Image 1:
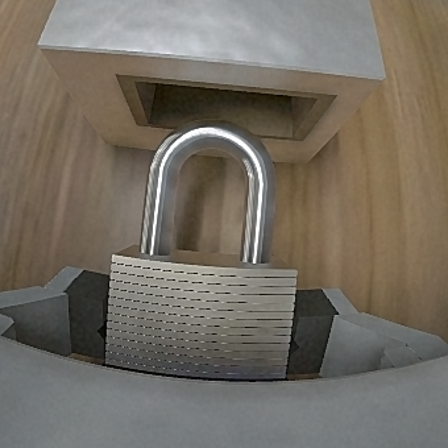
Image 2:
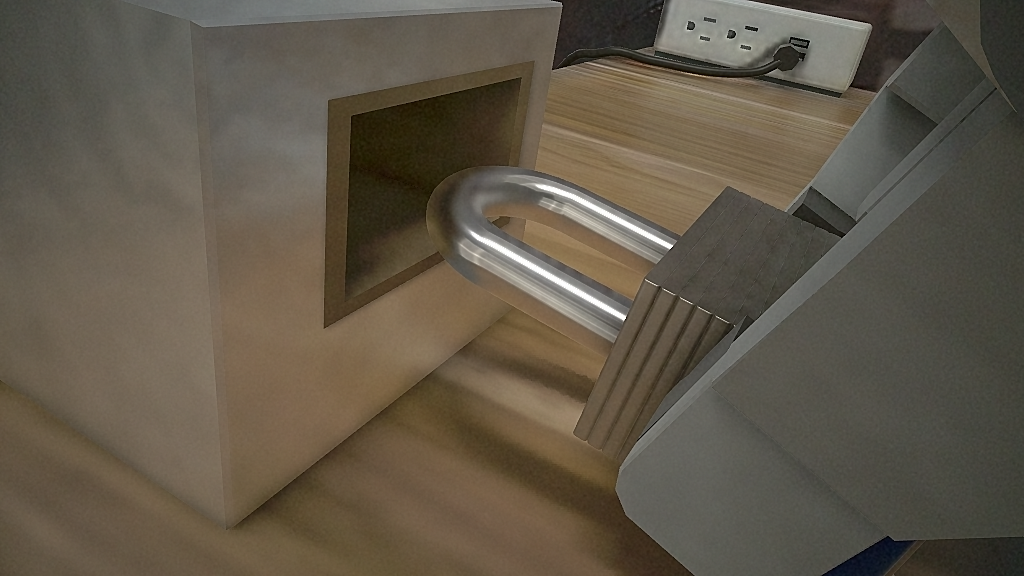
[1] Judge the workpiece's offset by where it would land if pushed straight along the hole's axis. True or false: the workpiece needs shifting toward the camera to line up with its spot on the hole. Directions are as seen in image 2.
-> False

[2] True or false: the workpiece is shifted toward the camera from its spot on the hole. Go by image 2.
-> True

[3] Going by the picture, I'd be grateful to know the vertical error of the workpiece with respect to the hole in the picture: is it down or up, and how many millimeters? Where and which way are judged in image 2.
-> Down, 0.9 mm

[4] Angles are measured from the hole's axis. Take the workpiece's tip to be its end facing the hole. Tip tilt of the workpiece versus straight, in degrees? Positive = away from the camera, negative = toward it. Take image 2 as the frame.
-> -4.2°

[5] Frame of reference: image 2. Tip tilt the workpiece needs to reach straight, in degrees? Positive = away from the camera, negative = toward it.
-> +4.2°

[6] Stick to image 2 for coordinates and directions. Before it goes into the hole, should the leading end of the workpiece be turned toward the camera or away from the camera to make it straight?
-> away

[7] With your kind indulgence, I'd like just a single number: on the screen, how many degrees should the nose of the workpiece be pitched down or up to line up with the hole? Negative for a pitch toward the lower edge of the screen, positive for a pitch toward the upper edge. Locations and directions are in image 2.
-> -7.7°

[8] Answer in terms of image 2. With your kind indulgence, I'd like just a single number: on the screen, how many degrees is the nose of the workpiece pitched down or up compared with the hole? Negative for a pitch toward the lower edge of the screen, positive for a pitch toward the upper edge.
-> +7.7°

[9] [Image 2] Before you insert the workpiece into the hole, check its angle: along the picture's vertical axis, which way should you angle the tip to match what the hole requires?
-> Down
